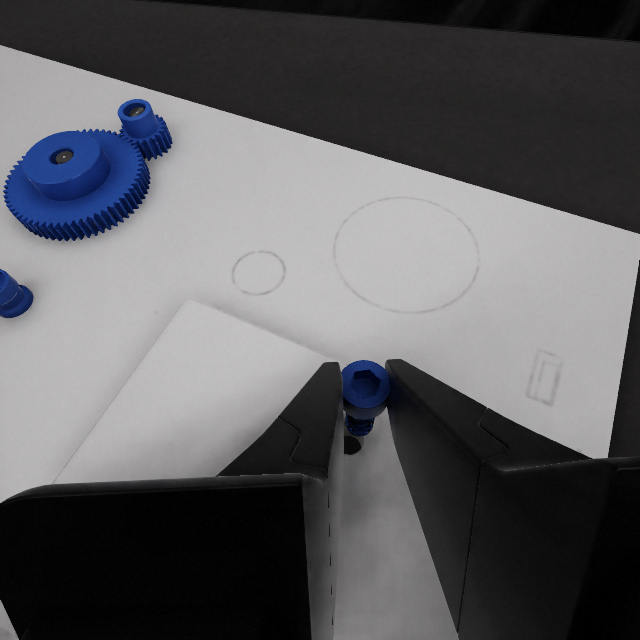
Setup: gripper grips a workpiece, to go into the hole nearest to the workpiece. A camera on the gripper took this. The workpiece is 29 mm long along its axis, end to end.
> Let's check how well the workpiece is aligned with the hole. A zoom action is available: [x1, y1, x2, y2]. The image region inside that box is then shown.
[310, 360, 430, 480]
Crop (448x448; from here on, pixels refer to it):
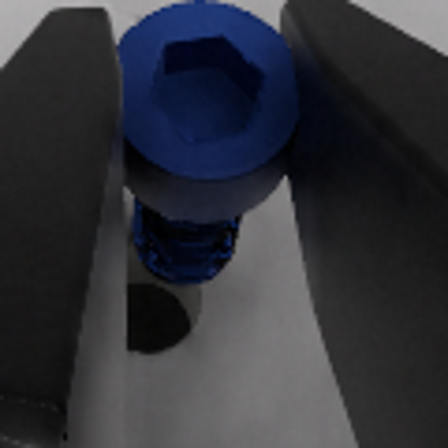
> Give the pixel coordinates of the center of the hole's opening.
(145, 296)
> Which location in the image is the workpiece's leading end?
(183, 234)
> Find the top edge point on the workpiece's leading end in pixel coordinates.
(180, 184)
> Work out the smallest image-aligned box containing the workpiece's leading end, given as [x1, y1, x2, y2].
[131, 185, 235, 285]
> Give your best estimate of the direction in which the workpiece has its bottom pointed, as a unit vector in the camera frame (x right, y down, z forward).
[0.03, 0.55, 0.84]
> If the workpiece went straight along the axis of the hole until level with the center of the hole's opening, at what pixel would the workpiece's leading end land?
(180, 252)
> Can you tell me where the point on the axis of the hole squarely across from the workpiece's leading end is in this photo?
(147, 280)
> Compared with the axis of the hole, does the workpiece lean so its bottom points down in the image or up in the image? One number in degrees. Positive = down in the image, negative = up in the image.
4
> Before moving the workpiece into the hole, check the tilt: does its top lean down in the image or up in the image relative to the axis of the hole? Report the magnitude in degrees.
Up, 4°
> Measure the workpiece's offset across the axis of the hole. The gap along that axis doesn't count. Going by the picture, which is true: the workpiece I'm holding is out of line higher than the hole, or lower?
higher
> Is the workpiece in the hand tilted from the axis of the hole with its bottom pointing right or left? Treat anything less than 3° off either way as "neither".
neither
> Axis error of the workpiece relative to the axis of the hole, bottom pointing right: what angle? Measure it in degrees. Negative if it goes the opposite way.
-1
